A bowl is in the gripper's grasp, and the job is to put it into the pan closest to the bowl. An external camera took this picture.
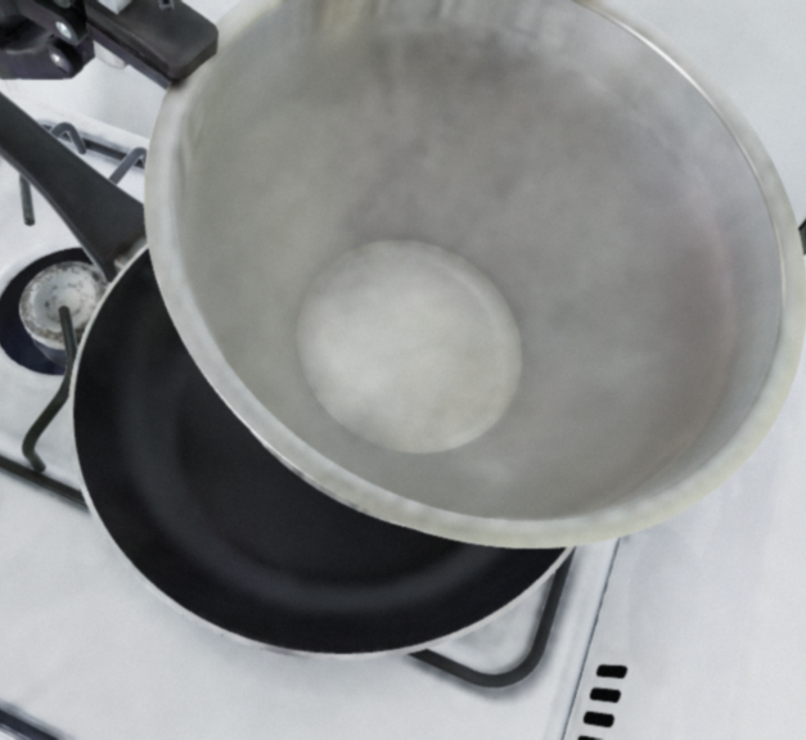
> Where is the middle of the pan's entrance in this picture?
(345, 373)
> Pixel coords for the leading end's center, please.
(411, 341)
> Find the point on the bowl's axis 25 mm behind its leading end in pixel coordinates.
(425, 318)
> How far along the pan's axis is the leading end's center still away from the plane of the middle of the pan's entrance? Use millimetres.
33 mm
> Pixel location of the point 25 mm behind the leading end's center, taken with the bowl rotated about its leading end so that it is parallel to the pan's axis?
(416, 311)
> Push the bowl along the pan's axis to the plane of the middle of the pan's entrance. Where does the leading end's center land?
(406, 375)
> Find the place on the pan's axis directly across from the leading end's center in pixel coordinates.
(346, 338)
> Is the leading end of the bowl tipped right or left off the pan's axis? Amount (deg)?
9.5 degrees left
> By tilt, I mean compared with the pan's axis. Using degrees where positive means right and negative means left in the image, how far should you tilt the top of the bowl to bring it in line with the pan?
-9.5°
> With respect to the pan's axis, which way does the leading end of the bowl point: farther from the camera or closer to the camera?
farther
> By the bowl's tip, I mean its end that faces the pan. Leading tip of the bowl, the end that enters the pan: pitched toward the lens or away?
Away
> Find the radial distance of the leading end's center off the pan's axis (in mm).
30
